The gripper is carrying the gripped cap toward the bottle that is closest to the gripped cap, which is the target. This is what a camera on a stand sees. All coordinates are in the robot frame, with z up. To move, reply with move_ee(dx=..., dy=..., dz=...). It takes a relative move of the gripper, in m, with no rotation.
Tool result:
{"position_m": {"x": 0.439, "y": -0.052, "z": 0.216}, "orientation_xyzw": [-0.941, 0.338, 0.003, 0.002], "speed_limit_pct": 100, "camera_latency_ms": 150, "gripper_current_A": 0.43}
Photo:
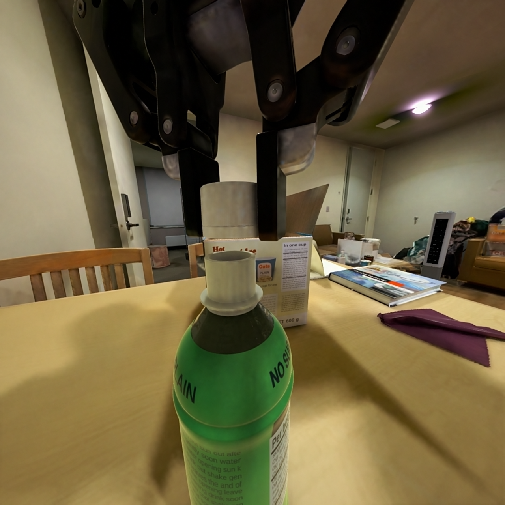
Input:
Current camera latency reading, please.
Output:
150 ms
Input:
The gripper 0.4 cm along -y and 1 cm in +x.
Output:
move_ee(dx=0.010, dy=-0.004, dz=0.000)
